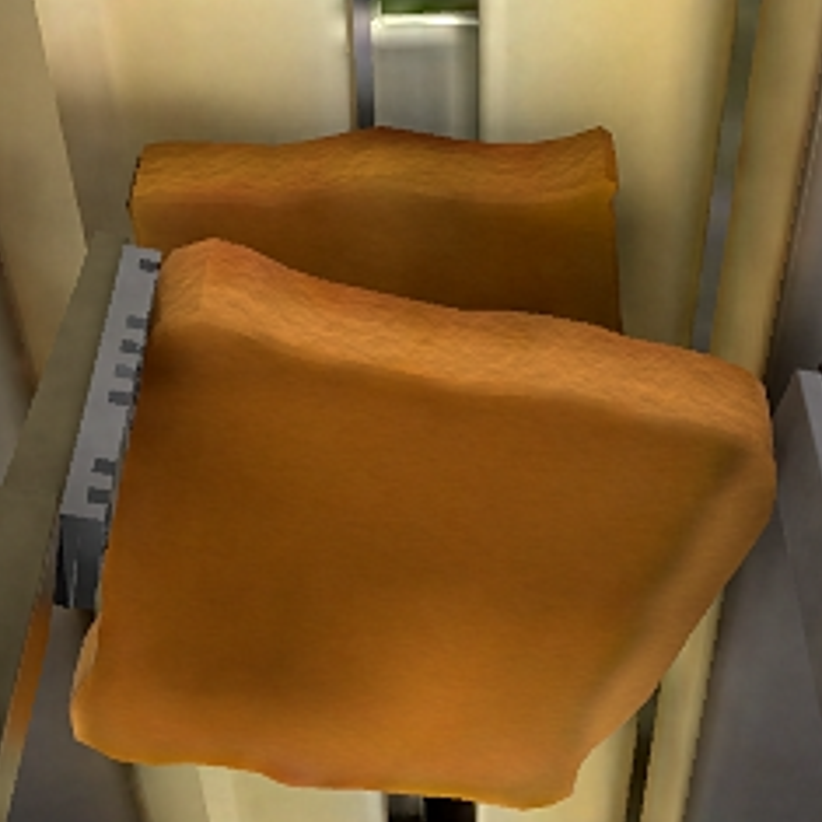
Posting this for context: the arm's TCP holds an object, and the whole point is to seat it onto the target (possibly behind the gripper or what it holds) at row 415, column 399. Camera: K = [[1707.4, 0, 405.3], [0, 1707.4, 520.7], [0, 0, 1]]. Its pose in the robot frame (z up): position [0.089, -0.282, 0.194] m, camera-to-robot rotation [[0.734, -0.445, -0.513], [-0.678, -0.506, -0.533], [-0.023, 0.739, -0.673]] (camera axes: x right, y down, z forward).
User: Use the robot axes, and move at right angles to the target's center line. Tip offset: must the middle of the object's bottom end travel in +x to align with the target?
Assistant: no

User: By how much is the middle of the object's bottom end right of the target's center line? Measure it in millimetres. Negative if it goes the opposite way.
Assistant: 0.1

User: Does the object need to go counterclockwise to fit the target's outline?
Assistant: Yes

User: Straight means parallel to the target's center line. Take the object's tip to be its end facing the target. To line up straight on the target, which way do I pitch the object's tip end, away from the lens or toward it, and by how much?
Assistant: Away from the lens, 3°

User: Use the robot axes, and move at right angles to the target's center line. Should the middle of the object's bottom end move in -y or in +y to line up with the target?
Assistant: -y

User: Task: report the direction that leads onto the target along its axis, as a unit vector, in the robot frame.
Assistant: [0.00, 0.00, -1.00]

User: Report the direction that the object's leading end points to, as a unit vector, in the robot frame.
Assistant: [0.06, 0.03, -1.00]

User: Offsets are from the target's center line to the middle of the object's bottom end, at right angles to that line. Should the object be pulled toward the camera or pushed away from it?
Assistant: pushed

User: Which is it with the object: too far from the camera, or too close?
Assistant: Too close to the camera, 4.9 mm.

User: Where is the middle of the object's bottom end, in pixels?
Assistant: (395, 538)

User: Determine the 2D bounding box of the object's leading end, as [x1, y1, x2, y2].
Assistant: [88, 231, 758, 733]

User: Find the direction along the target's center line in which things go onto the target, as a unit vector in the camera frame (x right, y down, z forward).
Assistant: [0.02, -0.74, 0.67]

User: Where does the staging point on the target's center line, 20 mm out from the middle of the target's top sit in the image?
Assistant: (395, 517)

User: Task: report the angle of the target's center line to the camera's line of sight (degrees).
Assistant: 44 degrees

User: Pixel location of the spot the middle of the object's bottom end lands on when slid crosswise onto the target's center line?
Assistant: (394, 562)

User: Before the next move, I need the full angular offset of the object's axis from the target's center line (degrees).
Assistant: 4 degrees
